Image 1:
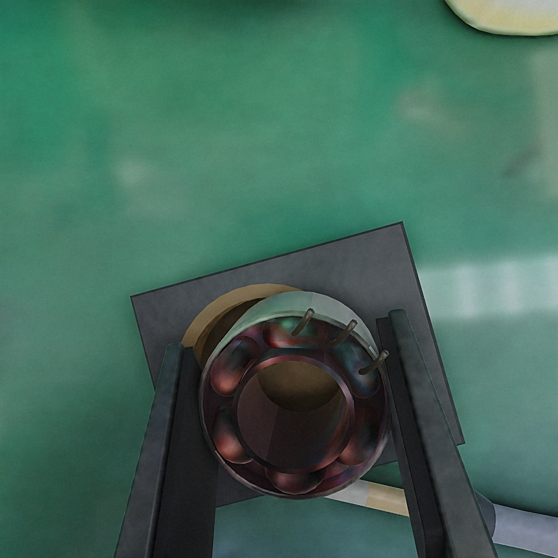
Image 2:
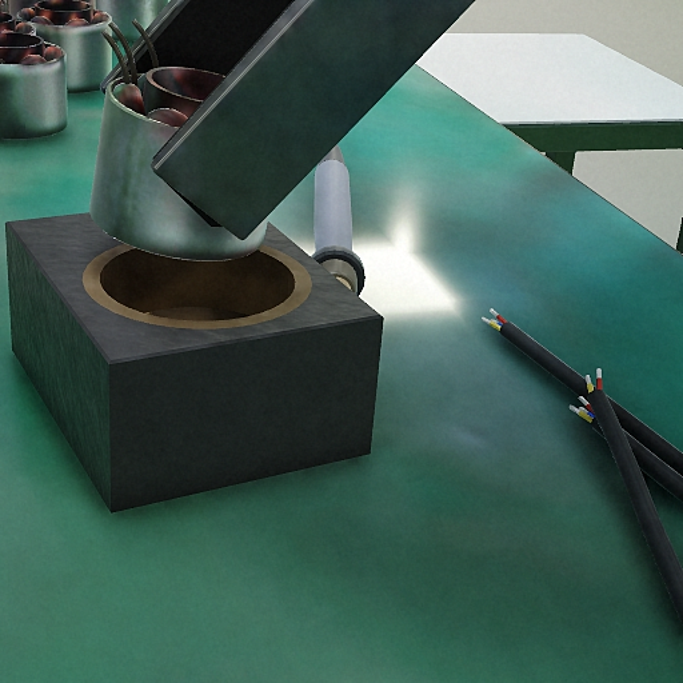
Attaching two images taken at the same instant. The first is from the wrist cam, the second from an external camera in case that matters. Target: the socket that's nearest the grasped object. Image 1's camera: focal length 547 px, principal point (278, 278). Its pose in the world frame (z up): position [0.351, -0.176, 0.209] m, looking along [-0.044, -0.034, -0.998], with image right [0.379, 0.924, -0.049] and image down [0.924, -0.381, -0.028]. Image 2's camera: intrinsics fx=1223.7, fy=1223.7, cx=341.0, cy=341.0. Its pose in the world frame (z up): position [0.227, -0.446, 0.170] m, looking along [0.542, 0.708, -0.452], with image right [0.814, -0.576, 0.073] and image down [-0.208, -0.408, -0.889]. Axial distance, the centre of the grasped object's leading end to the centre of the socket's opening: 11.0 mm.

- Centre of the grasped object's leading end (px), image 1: (299, 368)
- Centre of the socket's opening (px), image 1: (267, 377)
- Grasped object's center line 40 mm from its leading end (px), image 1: (291, 420)
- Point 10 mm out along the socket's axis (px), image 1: (265, 383)
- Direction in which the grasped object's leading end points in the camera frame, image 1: [0.08, -0.12, 0.99]
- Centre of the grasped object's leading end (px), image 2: (177, 223)
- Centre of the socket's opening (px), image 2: (198, 278)
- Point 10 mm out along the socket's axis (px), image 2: (199, 241)
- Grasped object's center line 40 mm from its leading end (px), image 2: (204, 73)
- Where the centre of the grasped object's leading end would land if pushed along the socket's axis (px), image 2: (177, 262)
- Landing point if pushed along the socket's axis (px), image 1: (300, 363)

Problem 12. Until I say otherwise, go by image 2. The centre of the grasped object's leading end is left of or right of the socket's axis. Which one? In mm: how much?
Left, 6 mm

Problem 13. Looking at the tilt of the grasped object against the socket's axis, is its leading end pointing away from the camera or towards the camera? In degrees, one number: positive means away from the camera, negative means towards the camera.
+1

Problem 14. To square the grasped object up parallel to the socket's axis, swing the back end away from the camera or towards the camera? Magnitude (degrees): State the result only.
Away, 1 degree

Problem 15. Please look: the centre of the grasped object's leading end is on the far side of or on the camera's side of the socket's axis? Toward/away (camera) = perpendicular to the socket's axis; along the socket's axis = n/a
Far side

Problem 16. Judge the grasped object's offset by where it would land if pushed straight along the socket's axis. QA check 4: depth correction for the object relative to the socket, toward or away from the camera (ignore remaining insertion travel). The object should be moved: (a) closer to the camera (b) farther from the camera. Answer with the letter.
a

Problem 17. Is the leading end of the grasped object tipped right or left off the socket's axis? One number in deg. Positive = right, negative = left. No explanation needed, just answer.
-8

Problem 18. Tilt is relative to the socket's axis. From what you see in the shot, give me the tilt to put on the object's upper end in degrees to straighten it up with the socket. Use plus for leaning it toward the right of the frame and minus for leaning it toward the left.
-8°

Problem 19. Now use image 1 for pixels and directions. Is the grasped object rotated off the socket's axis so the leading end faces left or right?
Right

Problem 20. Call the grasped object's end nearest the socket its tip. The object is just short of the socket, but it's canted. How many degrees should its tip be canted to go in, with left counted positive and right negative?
+2°

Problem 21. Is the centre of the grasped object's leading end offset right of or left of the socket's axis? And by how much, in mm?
Right, 10 mm

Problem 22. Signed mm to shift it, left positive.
10 mm
